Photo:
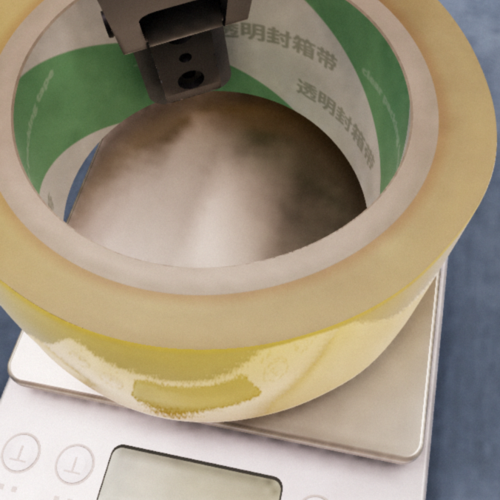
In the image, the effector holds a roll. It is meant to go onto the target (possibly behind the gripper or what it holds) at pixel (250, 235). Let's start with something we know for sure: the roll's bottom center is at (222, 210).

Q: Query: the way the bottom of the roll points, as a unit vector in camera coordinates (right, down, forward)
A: [-0.07, 0.50, 0.86]
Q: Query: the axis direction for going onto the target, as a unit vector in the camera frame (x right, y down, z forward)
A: [0.02, 0.50, 0.87]
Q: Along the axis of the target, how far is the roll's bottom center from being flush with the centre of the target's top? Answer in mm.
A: 8.6 mm
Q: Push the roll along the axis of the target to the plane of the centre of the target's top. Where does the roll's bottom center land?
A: (225, 226)
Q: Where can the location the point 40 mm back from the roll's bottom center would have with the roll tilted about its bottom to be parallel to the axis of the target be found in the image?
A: (203, 112)
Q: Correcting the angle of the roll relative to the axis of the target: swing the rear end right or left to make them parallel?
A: left
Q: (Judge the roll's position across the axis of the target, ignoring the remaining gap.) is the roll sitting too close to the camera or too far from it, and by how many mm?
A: too far from the camera, 4.0 mm
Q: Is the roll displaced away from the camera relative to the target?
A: Yes
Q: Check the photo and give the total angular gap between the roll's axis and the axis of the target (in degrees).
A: 5 deg
